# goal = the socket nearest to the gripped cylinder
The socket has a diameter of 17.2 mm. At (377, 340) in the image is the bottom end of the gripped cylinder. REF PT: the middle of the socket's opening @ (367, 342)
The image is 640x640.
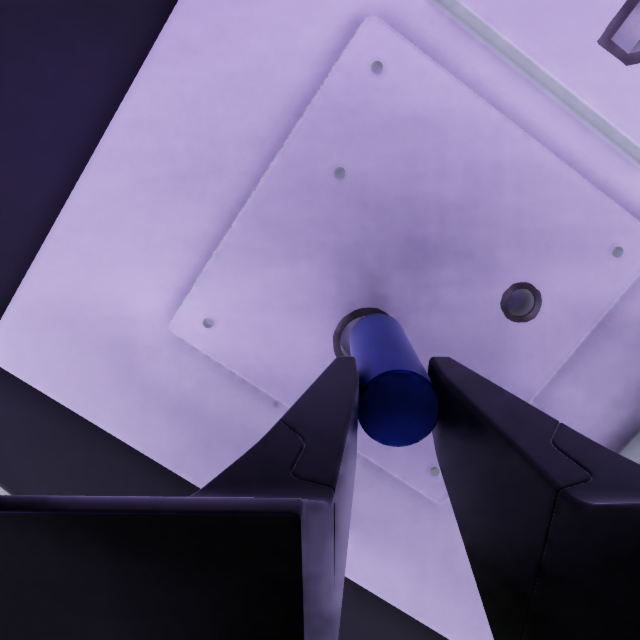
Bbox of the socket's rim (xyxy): [340, 316, 394, 367]
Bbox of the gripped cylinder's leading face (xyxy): [349, 312, 404, 366]
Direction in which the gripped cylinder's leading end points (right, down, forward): [0.03, -0.23, 0.97]
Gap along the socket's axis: 12.7 mm
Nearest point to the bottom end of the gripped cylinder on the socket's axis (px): (370, 354)
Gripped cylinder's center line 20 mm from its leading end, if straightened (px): (385, 361)
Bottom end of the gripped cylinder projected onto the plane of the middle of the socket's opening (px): (373, 329)

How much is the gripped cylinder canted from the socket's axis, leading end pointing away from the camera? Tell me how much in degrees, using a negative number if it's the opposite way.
0

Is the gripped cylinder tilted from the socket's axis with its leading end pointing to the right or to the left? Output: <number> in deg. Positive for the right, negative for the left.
1

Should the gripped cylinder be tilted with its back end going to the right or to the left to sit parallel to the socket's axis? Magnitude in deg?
1° right

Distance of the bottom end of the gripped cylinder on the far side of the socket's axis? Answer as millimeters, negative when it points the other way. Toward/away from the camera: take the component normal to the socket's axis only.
-3.4

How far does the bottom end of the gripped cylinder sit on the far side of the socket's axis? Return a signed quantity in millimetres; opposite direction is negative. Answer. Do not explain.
-3.4
